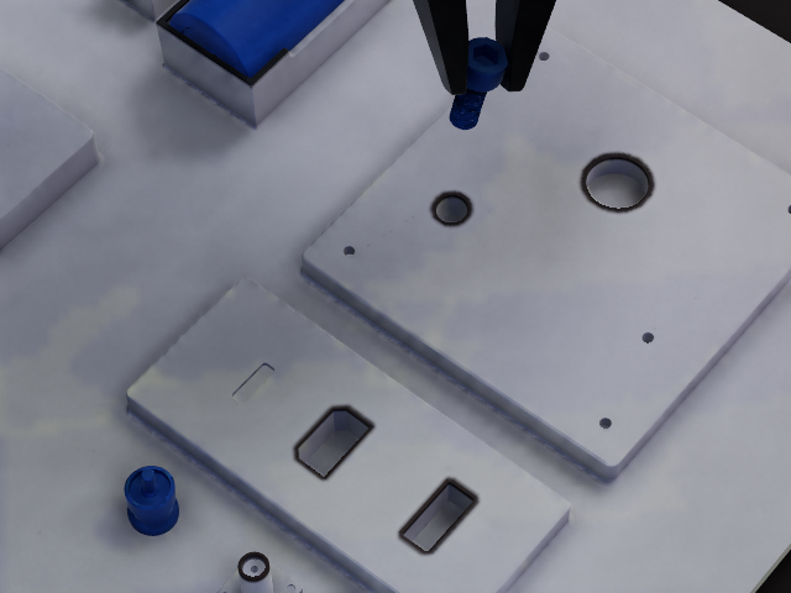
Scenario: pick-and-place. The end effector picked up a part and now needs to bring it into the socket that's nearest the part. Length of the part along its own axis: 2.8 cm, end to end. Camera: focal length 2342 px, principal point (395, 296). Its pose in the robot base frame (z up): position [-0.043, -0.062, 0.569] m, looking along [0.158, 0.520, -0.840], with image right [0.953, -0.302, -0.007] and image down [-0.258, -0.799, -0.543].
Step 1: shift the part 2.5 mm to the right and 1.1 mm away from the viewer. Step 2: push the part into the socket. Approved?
No. That move goes the wrong way. Swing the part's rear end 11° to the left, pivoting on its leading end. Move the part 2.5 mm to the left and 1.1 mm away from the viewer. Then guide it straight in.
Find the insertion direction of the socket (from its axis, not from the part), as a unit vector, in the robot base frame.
[0.00, 0.00, -1.00]
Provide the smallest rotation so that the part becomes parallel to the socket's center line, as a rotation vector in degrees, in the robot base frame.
[-3, -11, 0]
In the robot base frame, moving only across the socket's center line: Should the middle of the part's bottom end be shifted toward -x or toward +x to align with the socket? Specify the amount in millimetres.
-x, 2.0 mm
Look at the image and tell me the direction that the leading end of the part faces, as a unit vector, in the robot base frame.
[-0.18, 0.05, -0.98]
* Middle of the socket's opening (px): (451, 208)
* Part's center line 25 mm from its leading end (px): (482, 62)
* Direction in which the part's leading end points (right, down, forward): [-0.18, 0.54, 0.82]
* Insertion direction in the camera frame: [0.01, 0.54, 0.84]
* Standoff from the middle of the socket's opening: 43.9 mm
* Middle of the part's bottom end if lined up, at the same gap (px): (453, 116)
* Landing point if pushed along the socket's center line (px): (460, 212)
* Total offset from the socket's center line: 2.8 mm
